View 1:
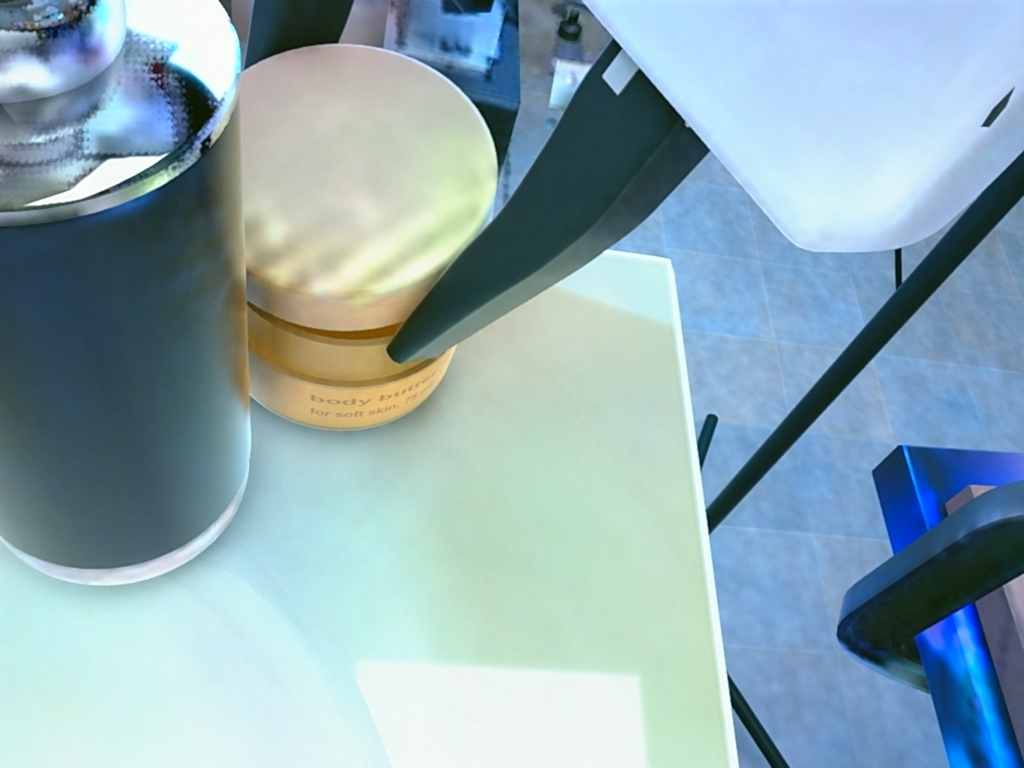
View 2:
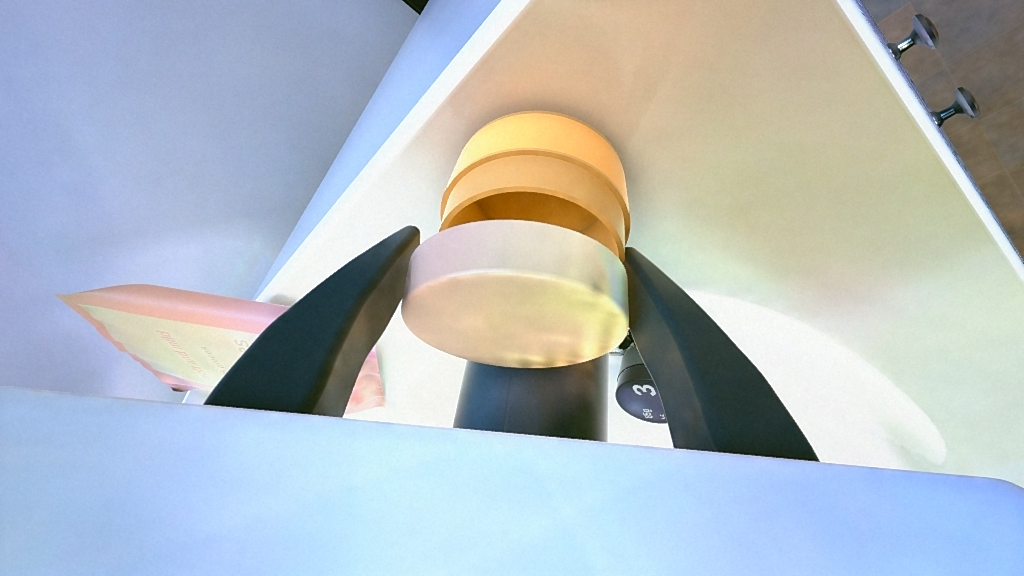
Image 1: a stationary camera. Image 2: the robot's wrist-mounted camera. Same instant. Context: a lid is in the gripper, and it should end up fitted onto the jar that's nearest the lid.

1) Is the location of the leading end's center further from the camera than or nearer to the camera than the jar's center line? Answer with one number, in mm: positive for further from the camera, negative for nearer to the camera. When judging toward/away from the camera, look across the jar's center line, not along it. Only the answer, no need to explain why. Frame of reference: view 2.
-0.5
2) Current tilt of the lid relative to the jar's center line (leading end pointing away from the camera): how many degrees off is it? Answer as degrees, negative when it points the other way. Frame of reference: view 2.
-10
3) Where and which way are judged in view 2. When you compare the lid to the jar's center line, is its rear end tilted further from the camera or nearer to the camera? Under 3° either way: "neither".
Further
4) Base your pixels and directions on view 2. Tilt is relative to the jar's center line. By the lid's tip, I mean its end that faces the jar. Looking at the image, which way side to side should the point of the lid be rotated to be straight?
Right
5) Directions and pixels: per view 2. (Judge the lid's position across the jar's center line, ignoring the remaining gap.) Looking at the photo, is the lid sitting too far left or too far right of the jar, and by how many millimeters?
Too far left, 2.9 mm
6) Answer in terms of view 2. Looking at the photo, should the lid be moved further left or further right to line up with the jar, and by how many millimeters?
Further right, 2.9 mm
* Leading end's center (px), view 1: [347, 203]
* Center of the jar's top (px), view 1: [348, 242]
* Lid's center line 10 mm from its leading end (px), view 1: [345, 178]
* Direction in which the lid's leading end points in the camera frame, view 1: [-0.11, 0.41, 0.90]
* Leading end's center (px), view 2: [517, 282]
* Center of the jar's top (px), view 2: [529, 259]
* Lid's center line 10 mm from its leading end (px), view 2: [515, 309]
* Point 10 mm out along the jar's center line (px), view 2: [526, 281]
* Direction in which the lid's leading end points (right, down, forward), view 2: [0.07, -0.88, 0.47]
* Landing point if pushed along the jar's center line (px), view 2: [521, 256]
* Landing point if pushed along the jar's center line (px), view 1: [344, 234]
